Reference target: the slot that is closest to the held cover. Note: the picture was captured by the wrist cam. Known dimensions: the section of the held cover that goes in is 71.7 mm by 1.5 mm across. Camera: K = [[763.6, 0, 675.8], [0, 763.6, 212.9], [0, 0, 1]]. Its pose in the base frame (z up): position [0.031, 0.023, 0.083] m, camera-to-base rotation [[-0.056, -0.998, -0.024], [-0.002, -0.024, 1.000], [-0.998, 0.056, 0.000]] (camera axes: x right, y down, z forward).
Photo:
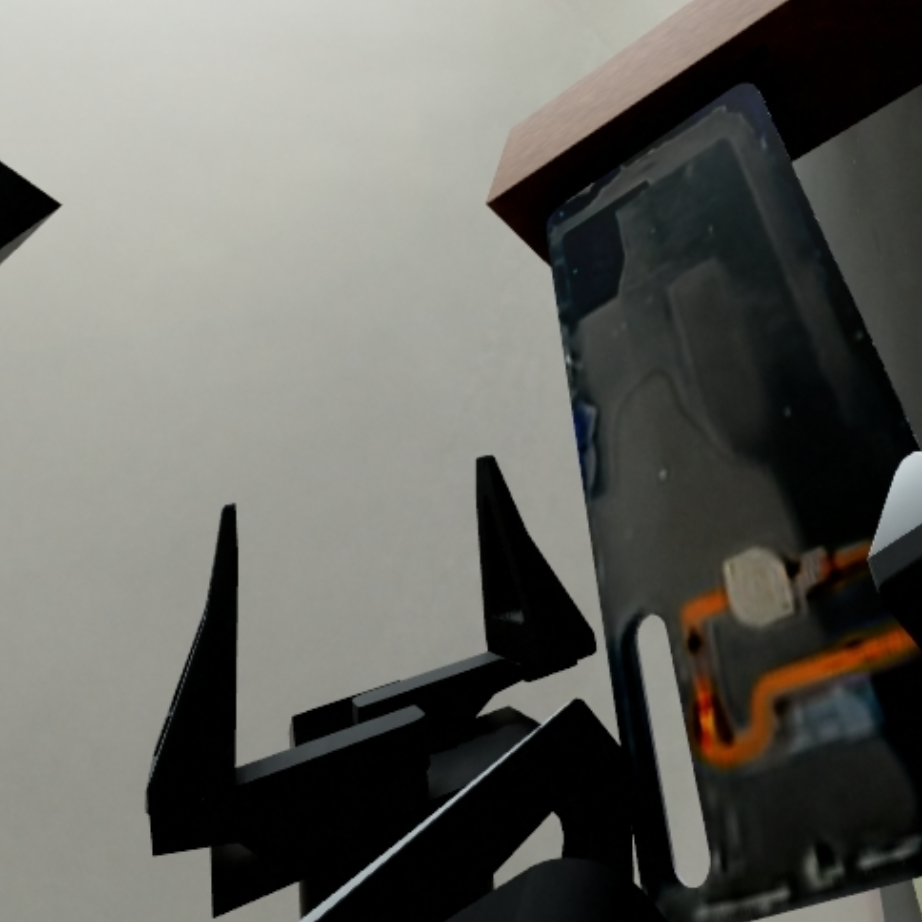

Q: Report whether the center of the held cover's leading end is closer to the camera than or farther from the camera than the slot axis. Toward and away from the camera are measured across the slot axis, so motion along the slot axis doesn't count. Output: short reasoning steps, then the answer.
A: Leading end at (642, 149), slot at (656, 123)
Gap along the axis ≈ 9.7 mm
Pushed straight in, it lands at (642, 133)
Its miss has a component of 10.2 px farther from the camera
Scale that way ≈ 3.15 px/mm
Offset = 10.2 / 3.15 = 3.2 mm
So: Farther
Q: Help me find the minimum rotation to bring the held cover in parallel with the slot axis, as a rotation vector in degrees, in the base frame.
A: [-9, 6, 14]
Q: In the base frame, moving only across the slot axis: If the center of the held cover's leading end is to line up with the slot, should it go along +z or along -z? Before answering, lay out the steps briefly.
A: Move right ≈ 4.0 mm, along [-0.05, 0.03, -1.00]
Move farther from the camera ≈ -3.2 mm, along [-0.85, 0.53, 0.06]
z: 4.0 × -1.0 + -3.2 × 0.06 = -4.2 mm
So: -z
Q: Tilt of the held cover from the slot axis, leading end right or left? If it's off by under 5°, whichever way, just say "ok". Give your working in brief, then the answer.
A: Leading end at (642, 149)
50 mm back along its center line: (684, 290)
If it were straight, that would be at (640, 257)
The difference has a component of 44.7 px right
At about 4.41 px/mm, that's 44.7 / 4.41 = 10.1 mm
Its rear end leans asin(10.1 / 50) = 12° that way, so its leading end points left
So: Left
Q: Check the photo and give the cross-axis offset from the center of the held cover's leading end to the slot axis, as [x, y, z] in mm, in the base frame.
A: [2.5, -1.6, -4.2]
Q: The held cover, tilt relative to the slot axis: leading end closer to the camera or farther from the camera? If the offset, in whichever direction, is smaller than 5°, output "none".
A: Closer
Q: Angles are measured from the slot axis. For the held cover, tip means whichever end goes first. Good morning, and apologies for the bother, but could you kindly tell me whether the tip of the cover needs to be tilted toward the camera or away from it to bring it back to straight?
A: Away
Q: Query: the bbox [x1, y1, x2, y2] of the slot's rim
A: [556, 42, 764, 194]
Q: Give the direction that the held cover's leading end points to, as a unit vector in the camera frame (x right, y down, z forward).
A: [-0.23, -0.71, 0.67]
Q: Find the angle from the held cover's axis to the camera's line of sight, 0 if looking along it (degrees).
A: 43°
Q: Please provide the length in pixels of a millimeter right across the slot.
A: 3.5
